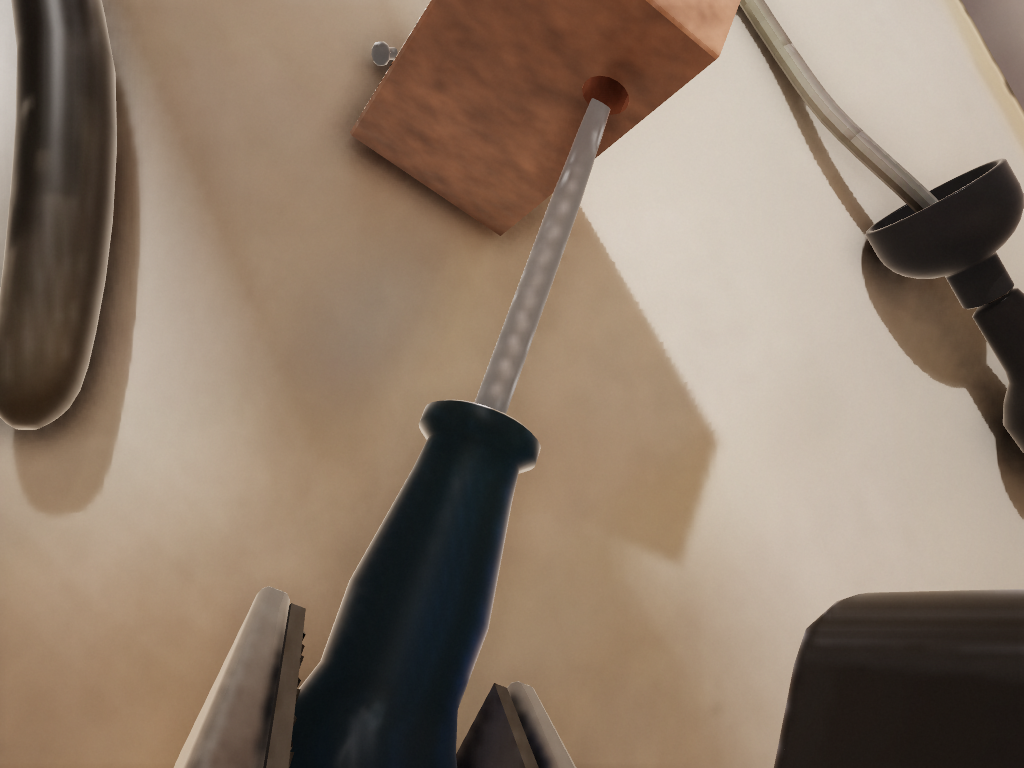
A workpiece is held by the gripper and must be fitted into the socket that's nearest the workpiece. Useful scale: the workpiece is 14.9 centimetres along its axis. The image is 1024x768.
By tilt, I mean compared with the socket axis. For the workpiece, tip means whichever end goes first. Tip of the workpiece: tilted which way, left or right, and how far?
3° to the left
